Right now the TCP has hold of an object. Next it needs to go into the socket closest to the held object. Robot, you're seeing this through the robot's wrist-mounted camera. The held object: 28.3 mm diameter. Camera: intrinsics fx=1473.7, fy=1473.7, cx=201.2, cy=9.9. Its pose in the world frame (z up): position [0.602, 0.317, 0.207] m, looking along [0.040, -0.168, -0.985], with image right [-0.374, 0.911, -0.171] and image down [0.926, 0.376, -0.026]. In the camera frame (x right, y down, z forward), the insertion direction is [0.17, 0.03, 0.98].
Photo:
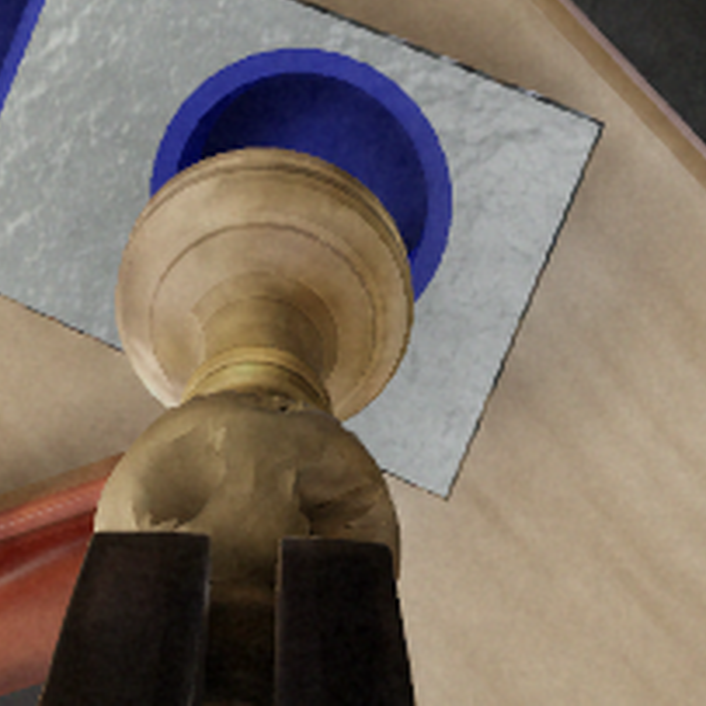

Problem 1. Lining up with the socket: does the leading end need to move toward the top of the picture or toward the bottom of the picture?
up

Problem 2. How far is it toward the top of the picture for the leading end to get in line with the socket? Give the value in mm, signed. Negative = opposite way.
+5.4

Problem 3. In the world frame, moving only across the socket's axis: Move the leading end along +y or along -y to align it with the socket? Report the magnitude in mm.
-y, 1.4 mm

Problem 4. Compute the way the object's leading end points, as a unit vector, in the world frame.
[-0.23, -0.20, -0.95]

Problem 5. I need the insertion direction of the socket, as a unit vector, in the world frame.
[0.00, 0.00, -1.00]

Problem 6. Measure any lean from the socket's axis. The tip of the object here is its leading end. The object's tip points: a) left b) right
a

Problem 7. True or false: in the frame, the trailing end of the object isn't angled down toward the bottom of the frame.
False

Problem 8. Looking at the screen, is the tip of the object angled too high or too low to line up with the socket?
Too high

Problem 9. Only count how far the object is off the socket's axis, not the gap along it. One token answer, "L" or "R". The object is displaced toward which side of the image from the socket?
L

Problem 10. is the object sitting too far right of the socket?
no

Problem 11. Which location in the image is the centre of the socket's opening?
[298, 199]

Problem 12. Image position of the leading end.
[265, 278]

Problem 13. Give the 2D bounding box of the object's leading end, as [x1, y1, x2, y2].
[122, 144, 409, 406]

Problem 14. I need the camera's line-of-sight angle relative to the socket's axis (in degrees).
8 degrees

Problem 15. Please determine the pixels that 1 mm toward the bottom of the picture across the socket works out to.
8.8

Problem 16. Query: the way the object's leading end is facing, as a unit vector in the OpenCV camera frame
[0.06, -0.27, 0.96]

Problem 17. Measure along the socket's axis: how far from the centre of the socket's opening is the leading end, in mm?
Hard to tell when looking along the axis: roughly 10 to 28 mm. A side view would help.

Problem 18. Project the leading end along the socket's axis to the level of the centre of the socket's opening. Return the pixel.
[292, 246]

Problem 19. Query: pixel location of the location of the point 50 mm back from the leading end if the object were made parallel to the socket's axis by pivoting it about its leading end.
[166, 396]

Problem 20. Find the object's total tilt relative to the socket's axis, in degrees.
18 degrees
